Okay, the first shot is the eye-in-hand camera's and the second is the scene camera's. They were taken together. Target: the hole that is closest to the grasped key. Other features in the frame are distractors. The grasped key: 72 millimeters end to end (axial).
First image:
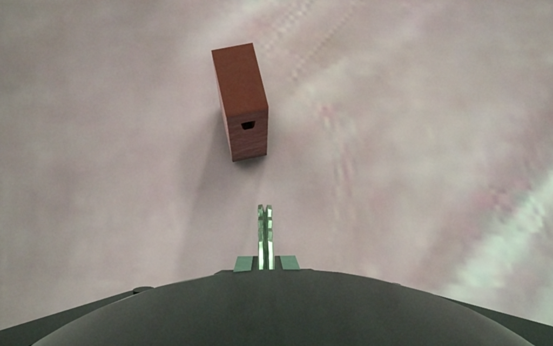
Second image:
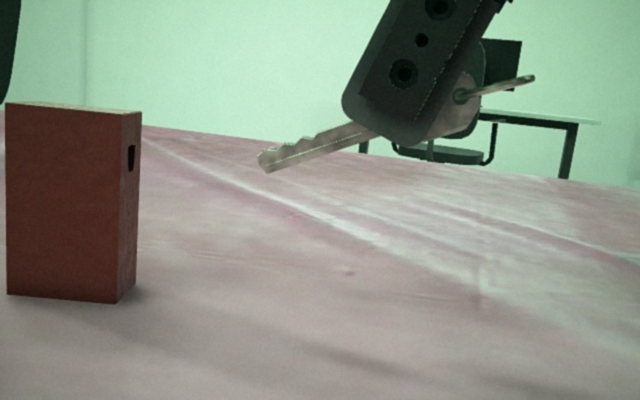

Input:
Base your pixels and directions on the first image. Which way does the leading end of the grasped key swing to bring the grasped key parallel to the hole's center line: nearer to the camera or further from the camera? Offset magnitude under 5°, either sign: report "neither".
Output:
nearer
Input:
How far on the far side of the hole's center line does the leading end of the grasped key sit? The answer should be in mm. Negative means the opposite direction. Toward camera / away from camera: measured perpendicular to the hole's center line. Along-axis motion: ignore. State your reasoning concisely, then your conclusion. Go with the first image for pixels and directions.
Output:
The first image: leading end at (264, 207), hole at (248, 125)
The second image: leading end at (261, 164), hole at (131, 158)
Let g be the gap along the axis, d the offset away from the first image's camera, and s the offset to the right in the first image
s ≈ -1.0 mm
In the first image it looks 31.2 mm out along the axis: 0.92 g + 0.4 d = 31.2
In the second image it looks -1.8 mm across the axis (down is positive): 0.97 d - 0.22 s = -1.8
Solving: g = 34.8 mm, d = -2.1 mm
Answer: -2.1
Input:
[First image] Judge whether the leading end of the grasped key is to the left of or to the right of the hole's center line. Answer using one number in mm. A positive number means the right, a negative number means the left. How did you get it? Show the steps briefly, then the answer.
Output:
Leading end at (264, 207), hole at (248, 125)
Gap along the axis ≈ 34.9 mm
Pushed straight in, it lands at (245, 124)
Its miss has a component of 2.6 px to the left
Scale that way ≈ 2.53 px/mm
Offset = 2.6 / 2.53 = 1.0 mm
Answer: -1.0
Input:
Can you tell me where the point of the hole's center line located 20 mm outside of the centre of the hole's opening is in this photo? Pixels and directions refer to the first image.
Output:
(259, 172)
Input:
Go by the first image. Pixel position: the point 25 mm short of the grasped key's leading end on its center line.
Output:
(265, 264)
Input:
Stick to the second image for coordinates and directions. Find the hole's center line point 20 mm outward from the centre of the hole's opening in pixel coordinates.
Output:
(205, 165)
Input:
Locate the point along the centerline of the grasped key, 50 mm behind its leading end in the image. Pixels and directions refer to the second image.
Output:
(444, 101)
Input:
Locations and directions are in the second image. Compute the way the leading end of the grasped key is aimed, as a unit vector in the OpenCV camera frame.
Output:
[-0.92, 0.29, 0.25]
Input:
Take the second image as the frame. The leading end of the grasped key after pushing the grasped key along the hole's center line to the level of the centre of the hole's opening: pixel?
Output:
(130, 151)
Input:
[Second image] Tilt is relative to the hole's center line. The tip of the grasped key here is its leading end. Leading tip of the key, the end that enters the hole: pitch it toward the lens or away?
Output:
Toward the lens
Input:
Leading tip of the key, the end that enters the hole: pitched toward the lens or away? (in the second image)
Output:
Away
